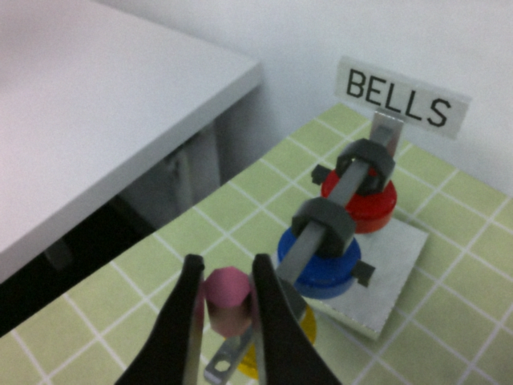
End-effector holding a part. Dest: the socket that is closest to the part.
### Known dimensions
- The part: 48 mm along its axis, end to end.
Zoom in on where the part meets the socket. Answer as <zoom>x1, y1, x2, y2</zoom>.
<zoom>180, 285, 280, 385</zoom>
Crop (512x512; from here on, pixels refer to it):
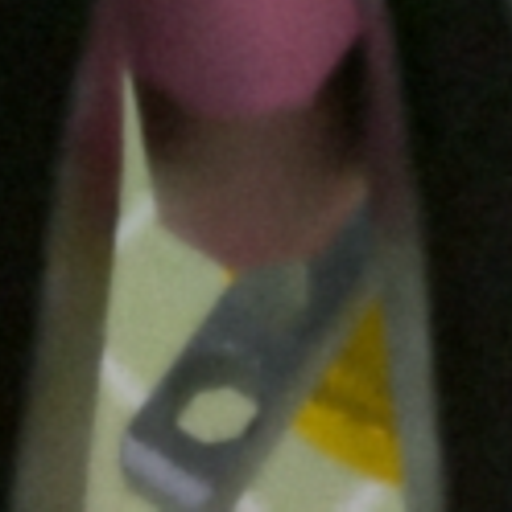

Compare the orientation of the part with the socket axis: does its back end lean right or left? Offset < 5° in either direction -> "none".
none

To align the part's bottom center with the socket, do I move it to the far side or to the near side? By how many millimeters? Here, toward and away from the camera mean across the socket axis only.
near side, 4.5 mm
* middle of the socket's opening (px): (215, 397)
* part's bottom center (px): (276, 321)
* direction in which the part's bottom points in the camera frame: [0.01, 0.66, 0.75]
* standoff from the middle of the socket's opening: 1.9 mm
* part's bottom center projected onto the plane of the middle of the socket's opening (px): (277, 331)
